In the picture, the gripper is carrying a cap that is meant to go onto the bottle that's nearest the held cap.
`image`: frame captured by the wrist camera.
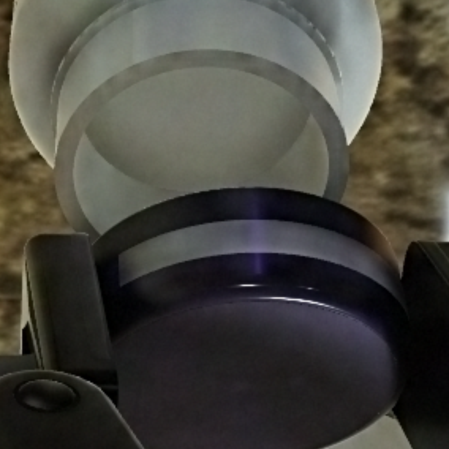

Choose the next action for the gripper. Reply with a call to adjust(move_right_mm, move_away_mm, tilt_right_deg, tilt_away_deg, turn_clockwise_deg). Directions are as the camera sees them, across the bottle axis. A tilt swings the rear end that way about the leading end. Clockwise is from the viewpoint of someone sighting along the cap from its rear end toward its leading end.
adjust(-2.8, -12.1, -1, -13, 0)
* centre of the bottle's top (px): (199, 174)
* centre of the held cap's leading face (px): (231, 287)
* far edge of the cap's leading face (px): (237, 373)
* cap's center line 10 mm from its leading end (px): (238, 354)
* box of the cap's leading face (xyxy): [70, 184, 396, 373]
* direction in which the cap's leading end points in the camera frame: [0.04, -0.79, 0.61]
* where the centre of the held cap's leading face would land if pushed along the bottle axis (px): (228, 248)
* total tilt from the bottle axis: 13 degrees
